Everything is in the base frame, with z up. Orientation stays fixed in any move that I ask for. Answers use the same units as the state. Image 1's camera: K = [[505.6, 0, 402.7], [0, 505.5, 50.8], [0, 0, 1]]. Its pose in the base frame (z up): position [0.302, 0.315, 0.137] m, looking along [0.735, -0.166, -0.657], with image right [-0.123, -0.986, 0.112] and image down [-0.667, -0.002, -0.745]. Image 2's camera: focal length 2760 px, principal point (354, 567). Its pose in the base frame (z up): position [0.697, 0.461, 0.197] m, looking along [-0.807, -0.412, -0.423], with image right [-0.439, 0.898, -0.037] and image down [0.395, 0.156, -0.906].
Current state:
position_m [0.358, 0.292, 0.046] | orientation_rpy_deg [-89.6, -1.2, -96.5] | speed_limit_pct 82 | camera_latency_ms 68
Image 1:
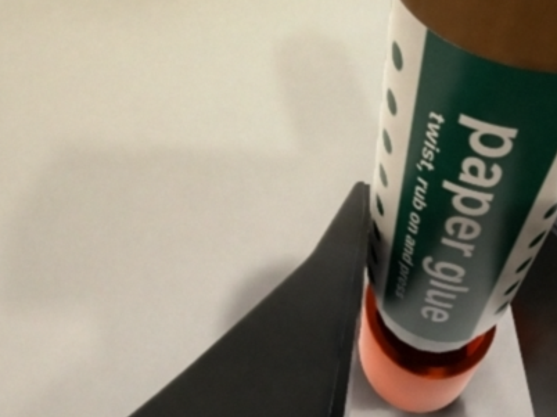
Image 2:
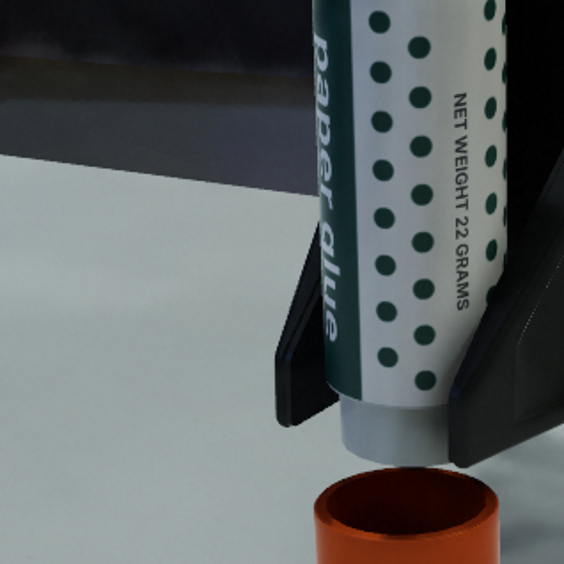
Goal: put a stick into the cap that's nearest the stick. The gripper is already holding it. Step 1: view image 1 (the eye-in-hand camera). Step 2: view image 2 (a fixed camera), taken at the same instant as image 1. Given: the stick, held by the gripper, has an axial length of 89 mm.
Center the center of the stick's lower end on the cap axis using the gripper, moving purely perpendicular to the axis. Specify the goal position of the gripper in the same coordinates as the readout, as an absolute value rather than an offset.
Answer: [0.359, 0.290, 0.046]
